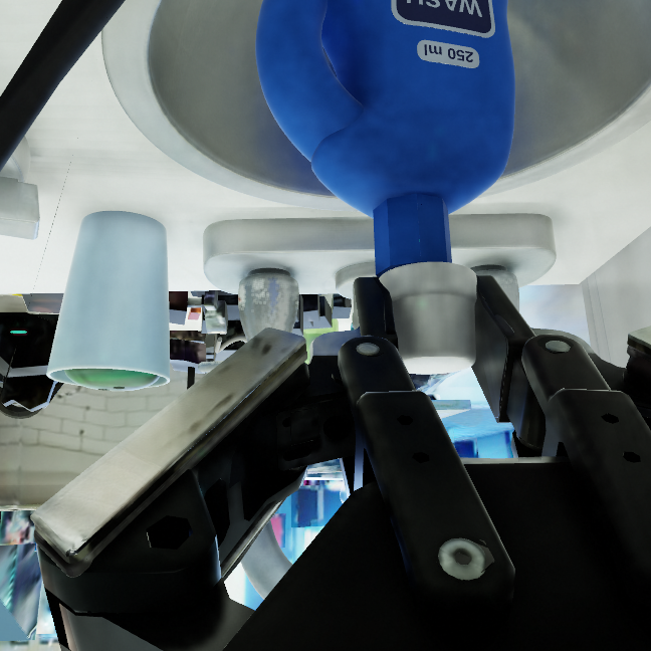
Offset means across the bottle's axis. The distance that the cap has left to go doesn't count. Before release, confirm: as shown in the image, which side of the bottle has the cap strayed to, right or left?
Right
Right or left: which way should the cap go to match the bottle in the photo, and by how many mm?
Left, 3.0 mm
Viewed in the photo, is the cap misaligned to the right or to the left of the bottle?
Right
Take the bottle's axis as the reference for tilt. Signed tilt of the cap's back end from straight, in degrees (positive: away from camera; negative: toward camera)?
-2°
